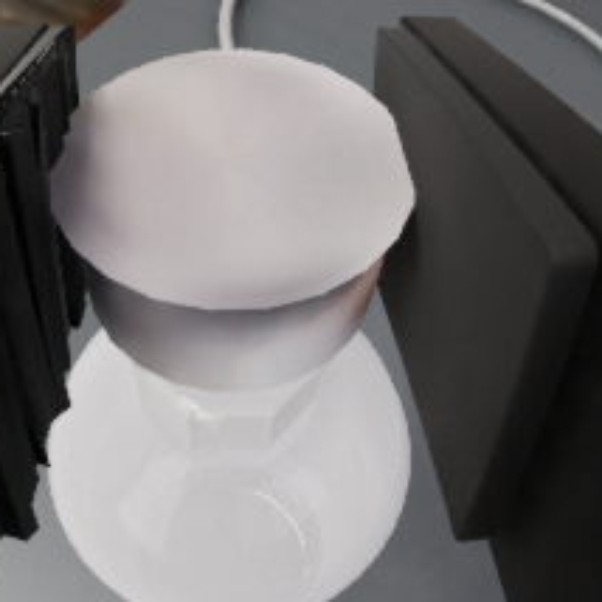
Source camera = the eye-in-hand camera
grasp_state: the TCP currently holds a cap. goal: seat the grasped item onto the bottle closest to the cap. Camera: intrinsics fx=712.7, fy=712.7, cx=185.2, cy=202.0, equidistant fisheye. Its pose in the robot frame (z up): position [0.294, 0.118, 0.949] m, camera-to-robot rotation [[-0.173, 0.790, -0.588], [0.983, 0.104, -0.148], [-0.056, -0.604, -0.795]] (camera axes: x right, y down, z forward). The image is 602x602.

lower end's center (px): (230, 265)
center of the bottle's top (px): (228, 326)
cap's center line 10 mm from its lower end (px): (231, 203)
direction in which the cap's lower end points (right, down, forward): [0.04, 0.68, 0.73]
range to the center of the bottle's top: 9.2 cm
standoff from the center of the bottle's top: 15 mm
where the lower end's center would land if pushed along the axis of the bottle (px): (231, 327)
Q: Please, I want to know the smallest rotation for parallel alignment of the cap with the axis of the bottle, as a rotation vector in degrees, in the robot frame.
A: [0, 6, 0]
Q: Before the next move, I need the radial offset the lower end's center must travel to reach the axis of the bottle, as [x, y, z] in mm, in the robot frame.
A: [-0.1, -0.4, 0.0]
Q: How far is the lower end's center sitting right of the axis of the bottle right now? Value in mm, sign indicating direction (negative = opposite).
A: 0
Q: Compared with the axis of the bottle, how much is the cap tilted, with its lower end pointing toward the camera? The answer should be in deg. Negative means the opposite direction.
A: 5.8
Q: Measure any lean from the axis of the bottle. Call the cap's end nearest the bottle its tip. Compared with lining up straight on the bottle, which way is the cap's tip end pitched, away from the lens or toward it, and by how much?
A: Toward the lens, 5.8°
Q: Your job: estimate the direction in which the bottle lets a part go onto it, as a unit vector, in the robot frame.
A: [0.00, 0.00, -1.00]
